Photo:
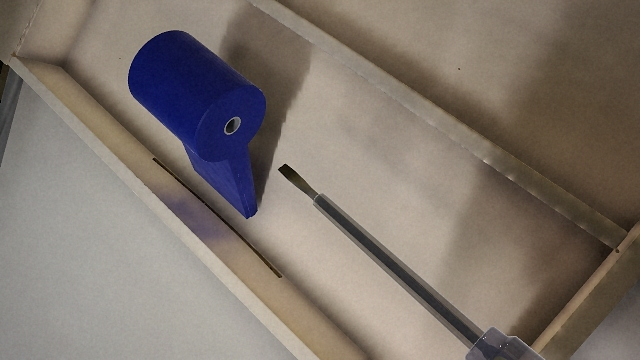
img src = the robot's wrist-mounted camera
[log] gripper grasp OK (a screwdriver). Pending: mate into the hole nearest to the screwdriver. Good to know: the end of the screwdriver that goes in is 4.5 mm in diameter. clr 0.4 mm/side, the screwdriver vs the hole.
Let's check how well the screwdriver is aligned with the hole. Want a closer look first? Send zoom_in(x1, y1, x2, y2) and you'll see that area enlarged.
zoom_in(200, 60, 410, 270)
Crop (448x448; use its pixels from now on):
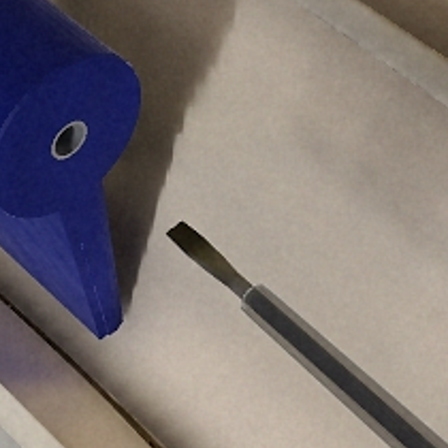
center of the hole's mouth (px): (69, 140)
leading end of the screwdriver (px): (174, 227)
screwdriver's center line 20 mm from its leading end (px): (283, 324)
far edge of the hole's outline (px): (77, 146)
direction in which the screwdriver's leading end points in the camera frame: [-0.69, -0.60, 0.42]
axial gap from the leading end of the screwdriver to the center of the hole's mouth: 25 mm
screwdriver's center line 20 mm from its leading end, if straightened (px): (287, 323)
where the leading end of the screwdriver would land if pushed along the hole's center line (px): (48, 120)
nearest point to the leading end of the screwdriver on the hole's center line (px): (191, 243)

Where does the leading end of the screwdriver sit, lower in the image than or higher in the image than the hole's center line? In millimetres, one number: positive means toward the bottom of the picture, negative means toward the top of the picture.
0

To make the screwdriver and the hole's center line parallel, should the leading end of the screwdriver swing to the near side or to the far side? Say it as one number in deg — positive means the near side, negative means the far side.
2

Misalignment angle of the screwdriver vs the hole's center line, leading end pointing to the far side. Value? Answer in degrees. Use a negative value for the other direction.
2

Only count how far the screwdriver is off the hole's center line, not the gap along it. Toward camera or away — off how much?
7 mm toward the camera.

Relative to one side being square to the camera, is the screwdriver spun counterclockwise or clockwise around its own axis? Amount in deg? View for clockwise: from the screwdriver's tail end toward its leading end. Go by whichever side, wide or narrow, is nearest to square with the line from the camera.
Hard to tell from this view: probably between 35° clockwise and 7° clockwise. A closer look or another angle would help.
